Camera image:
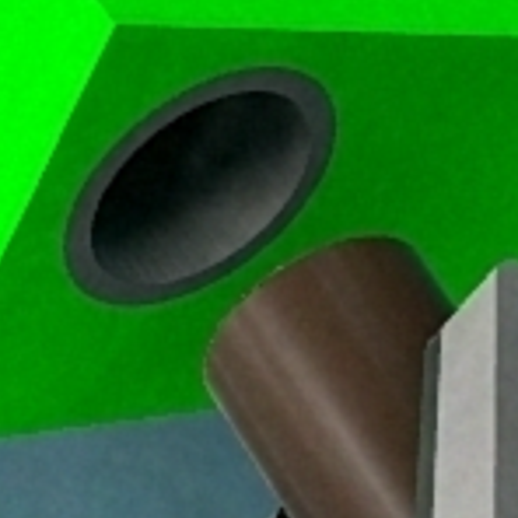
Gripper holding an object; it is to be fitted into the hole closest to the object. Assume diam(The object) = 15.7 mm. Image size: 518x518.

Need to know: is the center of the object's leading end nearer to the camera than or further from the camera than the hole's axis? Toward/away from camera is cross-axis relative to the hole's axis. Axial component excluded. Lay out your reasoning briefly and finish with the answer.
Leading end at [313, 320], hole at [203, 190]
Gap along the axis ≈ 13.2 mm
Pushed straight in, it lands at [204, 180]
Its miss has a component of 7.9 px nearer to the camera
Scale that way ≈ 8.6 px/mm
Offset = 7.9 / 8.6 = 0.9 mm
Final answer: nearer
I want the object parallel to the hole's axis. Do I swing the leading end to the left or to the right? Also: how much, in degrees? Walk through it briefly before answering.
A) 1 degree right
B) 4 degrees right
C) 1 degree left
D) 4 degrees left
Leading end at [313, 320]
10 mm back along its center line: [391, 441]
If it were straight, that would be at [402, 434]
The difference has a component of 12.3 px to the left
At about 16.45 px/mm, that's 12.3 / 16.45 = 0.7 mm
Its back end leans asin(0.7 / 10) = 4° that way, so its leading end points to the right
Final answer: D
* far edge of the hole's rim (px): [245, 244]
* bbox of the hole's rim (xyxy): [91, 91, 311, 284]
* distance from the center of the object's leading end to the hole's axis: 1.0 mm
